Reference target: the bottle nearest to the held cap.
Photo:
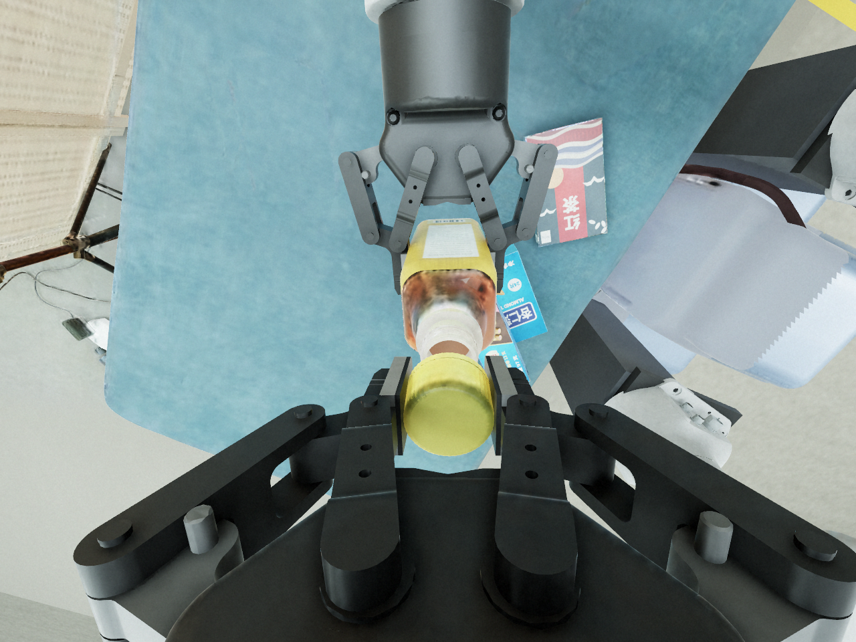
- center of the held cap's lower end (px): (448, 386)
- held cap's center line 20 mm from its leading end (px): (448, 421)
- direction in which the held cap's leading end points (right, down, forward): [0.04, -0.42, 0.90]
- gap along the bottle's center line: 29 mm
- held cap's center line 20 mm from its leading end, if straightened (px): (448, 421)
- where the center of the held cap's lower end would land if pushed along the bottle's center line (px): (448, 349)

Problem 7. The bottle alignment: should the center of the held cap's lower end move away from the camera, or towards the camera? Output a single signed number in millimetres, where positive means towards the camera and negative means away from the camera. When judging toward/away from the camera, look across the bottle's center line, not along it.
-6

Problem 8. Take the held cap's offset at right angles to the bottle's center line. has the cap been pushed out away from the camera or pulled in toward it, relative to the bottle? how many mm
pulled in toward the camera, 6 mm

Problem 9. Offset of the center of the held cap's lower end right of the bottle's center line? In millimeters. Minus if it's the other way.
0
